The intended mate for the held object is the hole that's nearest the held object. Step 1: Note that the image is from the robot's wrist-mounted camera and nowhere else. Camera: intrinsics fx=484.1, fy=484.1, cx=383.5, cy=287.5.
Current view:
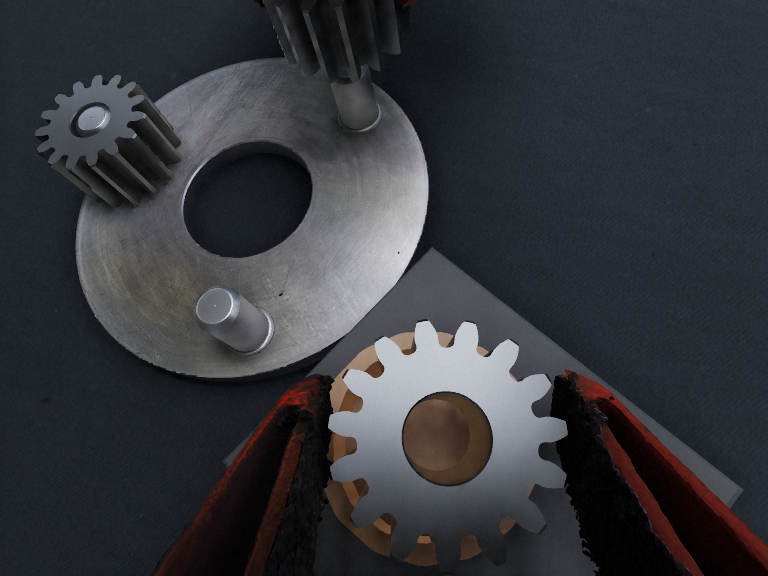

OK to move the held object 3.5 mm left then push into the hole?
No. Tilt the held object's back end 6 deg left and 6 deg toward the top of the picture, pivoting on its bottom. Then make that move, and guide it straight in.
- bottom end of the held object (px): [435, 434]
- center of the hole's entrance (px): [423, 438]
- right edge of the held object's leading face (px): [531, 432]
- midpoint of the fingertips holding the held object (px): [438, 414]
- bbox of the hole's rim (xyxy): [333, 348, 517, 542]
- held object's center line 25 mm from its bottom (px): [447, 437]
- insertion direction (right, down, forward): [0.13, 0.36, 0.92]
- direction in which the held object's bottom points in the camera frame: [0.02, 0.27, 0.96]
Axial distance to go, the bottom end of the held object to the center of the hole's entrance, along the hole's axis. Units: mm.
Unclear from nearly end-on: roughly 6 to 20 mm. A look from the side would help.
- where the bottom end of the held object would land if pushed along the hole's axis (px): [437, 439]
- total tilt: 9 deg
